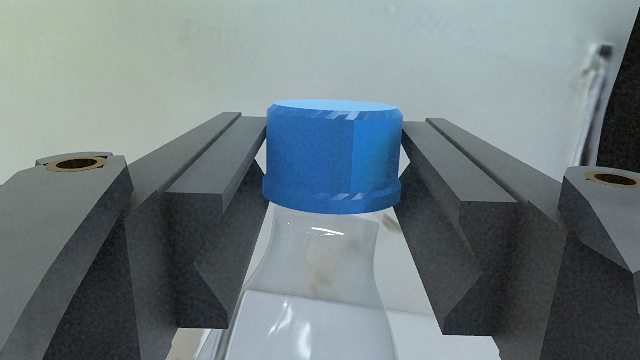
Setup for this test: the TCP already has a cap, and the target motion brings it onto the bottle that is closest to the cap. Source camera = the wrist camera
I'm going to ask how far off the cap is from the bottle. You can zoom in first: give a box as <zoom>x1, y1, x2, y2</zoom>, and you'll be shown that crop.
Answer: <zoom>200, 60, 420, 280</zoom>
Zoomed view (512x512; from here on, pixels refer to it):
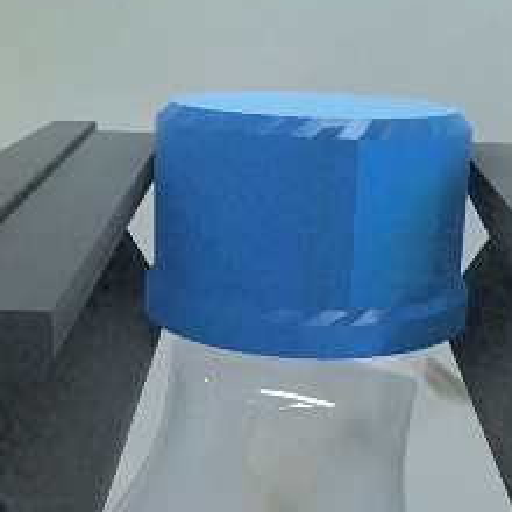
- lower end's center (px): (305, 307)
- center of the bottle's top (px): (295, 359)
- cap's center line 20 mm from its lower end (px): (313, 112)
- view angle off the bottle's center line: 72°
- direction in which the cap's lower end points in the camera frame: [-0.03, 0.97, 0.26]
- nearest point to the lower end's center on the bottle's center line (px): (303, 308)
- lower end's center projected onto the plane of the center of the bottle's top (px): (297, 357)
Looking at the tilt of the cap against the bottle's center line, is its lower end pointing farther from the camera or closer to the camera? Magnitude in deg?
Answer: farther, 1°
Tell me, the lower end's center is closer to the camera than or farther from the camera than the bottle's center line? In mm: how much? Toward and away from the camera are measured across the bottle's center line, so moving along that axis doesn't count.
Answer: farther, 0.5 mm
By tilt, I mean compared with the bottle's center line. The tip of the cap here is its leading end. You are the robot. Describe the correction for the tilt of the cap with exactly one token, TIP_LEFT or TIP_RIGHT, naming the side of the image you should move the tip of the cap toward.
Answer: TIP_LEFT
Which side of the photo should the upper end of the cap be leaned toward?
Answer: The right.
